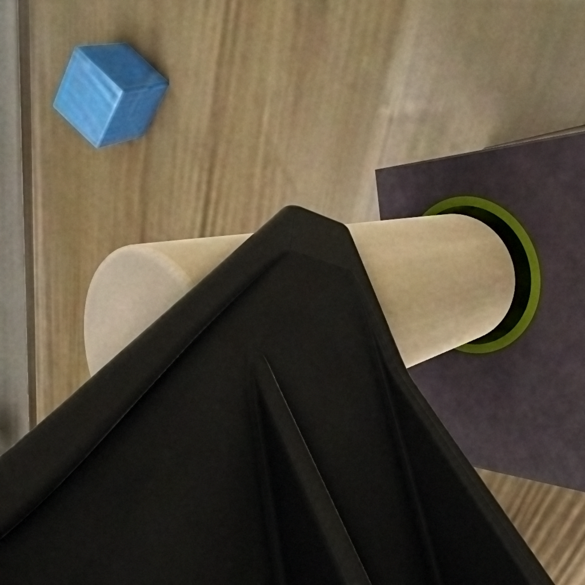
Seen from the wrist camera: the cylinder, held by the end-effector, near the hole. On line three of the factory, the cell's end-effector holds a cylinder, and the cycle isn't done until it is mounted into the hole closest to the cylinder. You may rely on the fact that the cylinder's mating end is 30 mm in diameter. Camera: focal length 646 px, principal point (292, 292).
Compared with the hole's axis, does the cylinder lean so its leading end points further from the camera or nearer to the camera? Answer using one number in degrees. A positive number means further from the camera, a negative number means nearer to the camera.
6
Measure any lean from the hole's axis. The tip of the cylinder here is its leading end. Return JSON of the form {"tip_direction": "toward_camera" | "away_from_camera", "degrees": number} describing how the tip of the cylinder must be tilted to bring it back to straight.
{"tip_direction": "toward_camera", "degrees": 6}
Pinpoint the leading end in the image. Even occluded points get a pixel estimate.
(455, 277)
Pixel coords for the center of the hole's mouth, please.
(465, 275)
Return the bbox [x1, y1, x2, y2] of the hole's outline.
[410, 206, 530, 344]
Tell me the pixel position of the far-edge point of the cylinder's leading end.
(402, 291)
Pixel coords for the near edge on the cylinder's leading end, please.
(515, 261)
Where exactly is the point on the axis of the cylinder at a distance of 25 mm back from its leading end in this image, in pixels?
(398, 292)
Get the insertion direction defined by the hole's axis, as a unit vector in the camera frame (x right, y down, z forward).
[0.73, -0.16, 0.66]
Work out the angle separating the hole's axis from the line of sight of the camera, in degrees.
34°
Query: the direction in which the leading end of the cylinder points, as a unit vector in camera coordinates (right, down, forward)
[0.66, -0.14, 0.74]
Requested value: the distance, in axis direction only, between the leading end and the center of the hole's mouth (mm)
4.1 mm
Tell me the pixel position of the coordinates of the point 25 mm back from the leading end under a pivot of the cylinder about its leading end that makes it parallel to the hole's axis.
(387, 295)
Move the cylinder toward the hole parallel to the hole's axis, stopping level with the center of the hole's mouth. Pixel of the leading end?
(464, 275)
